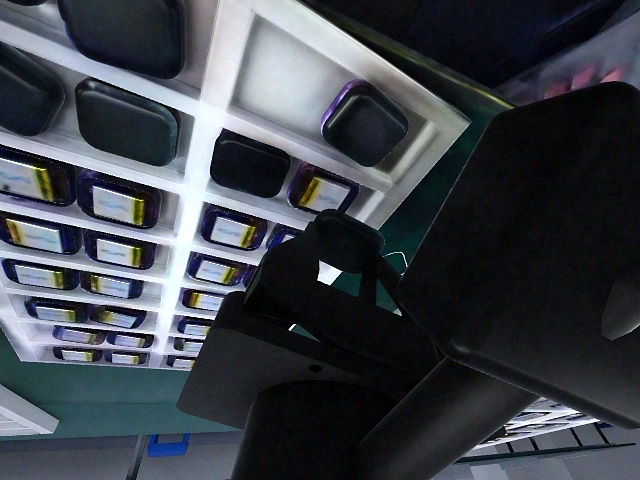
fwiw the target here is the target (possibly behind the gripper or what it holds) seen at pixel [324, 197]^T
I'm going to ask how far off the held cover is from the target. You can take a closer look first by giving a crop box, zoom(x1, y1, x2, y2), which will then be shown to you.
zoom(260, 110, 430, 280)
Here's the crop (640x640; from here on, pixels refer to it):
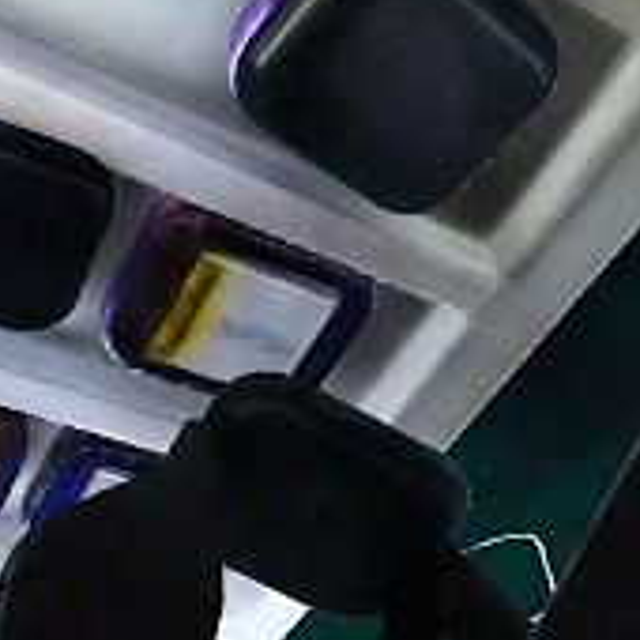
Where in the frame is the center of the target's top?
(242, 331)
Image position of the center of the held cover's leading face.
(311, 501)
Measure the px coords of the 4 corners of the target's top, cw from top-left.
(203, 249), (344, 301), (275, 402), (142, 359)
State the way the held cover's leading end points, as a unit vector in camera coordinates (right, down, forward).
[0.13, -0.54, 0.83]
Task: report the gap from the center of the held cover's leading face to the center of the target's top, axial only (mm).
38.3 mm
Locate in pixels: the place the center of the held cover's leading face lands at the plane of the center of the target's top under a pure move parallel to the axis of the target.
(281, 355)
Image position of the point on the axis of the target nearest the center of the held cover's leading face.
(267, 478)
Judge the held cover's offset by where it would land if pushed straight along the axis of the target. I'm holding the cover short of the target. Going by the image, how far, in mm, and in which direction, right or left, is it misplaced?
6.4 mm, right
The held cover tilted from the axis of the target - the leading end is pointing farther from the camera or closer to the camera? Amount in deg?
farther, 16°
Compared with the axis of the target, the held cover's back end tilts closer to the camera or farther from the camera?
closer
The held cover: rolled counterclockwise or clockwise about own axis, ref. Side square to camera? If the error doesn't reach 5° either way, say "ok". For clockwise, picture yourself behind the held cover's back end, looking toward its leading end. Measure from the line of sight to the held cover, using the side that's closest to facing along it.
clockwise
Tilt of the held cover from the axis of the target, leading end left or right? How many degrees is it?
right, 10°
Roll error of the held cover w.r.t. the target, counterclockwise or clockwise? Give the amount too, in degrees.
0°
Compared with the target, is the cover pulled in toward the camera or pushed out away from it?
Pushed out
